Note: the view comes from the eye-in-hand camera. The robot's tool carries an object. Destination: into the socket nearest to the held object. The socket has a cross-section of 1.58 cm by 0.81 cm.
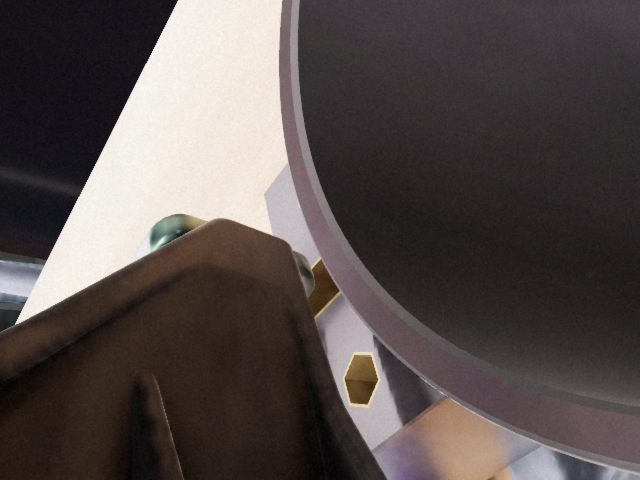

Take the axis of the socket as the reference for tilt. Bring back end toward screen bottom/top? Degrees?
Toward screen bottom, 5.6°
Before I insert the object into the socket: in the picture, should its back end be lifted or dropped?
Dropped
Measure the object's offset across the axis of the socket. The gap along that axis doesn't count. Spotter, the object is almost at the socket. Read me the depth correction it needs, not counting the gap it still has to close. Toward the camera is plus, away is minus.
-2.9 mm
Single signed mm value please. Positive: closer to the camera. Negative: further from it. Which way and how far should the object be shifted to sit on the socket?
-2.9
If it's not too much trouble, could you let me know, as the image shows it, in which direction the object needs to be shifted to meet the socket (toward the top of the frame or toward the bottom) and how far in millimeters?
Toward the top of the frame, 4.4 mm
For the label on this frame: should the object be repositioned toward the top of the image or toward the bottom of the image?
Top
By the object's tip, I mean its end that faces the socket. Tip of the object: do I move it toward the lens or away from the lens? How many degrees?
Toward the lens, 1.9°
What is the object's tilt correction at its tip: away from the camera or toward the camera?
The tip needs 1.9° toward the camera.
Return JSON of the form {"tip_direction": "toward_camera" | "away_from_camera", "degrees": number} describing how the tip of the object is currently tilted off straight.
{"tip_direction": "away_from_camera", "degrees": 1.9}
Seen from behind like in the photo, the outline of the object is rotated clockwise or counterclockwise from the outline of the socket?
counterclockwise
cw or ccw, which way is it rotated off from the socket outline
ccw
